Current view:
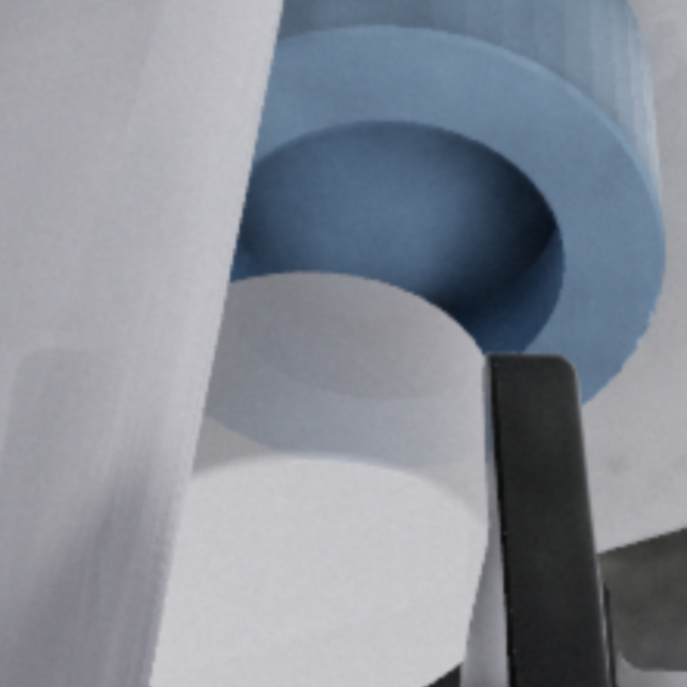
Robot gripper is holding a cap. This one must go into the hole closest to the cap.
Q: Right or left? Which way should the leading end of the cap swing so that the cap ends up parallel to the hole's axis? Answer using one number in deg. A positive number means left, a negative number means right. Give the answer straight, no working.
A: -4
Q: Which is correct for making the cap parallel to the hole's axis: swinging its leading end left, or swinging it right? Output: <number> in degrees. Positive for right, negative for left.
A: +4
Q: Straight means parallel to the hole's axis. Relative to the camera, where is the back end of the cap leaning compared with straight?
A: Away from the camera
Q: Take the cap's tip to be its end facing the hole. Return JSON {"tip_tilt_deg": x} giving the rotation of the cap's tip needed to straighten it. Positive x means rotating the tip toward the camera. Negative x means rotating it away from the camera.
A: {"tip_tilt_deg": -4}
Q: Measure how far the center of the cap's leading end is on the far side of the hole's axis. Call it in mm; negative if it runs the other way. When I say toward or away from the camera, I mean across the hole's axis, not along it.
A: -0.3
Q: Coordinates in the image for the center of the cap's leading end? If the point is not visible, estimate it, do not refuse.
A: (304, 411)
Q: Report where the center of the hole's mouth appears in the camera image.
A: (387, 266)
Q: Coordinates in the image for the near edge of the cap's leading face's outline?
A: (319, 272)
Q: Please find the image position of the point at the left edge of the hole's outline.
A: (207, 250)
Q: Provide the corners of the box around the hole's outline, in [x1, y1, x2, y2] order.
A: [207, 120, 564, 399]
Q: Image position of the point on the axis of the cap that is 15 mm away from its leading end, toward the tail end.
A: (298, 568)
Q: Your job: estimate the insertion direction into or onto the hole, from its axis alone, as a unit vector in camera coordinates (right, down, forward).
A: [-0.06, -0.50, 0.86]
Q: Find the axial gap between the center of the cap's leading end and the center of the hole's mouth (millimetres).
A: 18.9 mm
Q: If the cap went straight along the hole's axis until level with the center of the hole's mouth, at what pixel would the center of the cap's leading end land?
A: (325, 258)
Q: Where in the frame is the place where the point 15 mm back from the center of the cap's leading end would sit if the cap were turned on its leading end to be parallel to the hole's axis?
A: (285, 557)
